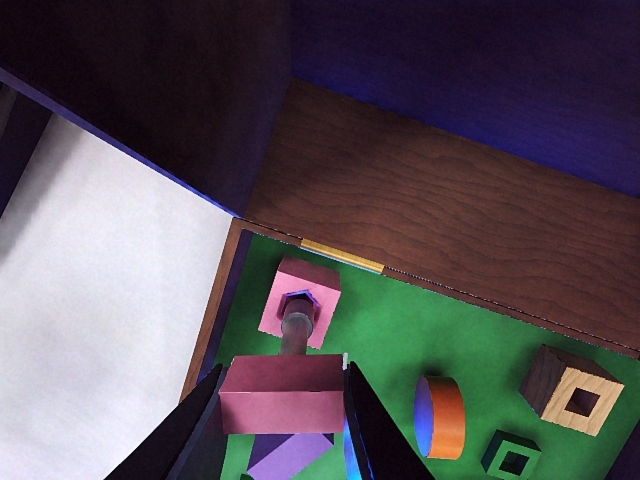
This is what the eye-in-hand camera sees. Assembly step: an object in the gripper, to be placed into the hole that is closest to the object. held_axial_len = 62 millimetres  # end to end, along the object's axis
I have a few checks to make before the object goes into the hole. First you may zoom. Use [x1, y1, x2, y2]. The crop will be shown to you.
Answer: [240, 270, 360, 390]
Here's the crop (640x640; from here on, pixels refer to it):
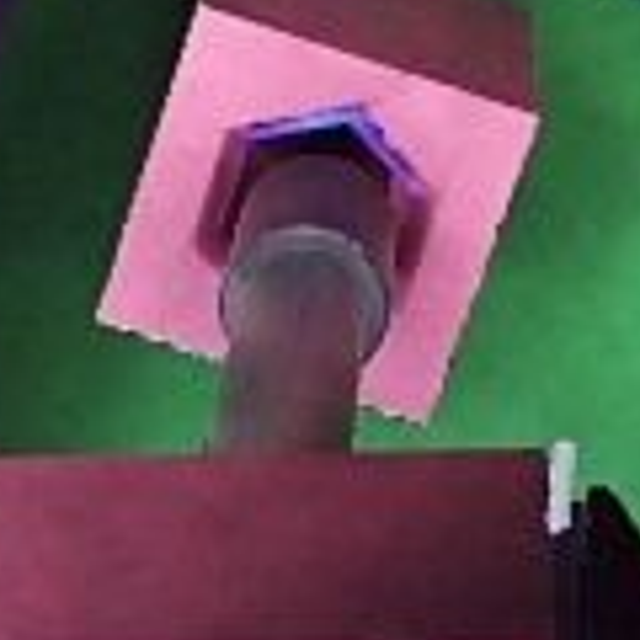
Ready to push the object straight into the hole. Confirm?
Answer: Yes. It's lined up and straight, so push it straight in.
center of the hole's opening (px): (314, 221)
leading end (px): (318, 227)
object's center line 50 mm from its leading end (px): (252, 613)
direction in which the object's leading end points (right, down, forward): [0.02, -0.21, 0.98]
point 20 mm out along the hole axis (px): (292, 343)
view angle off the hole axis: 23°
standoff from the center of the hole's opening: 1.0 mm
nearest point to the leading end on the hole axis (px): (313, 226)
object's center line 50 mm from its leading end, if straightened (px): (249, 622)
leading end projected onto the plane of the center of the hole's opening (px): (319, 222)
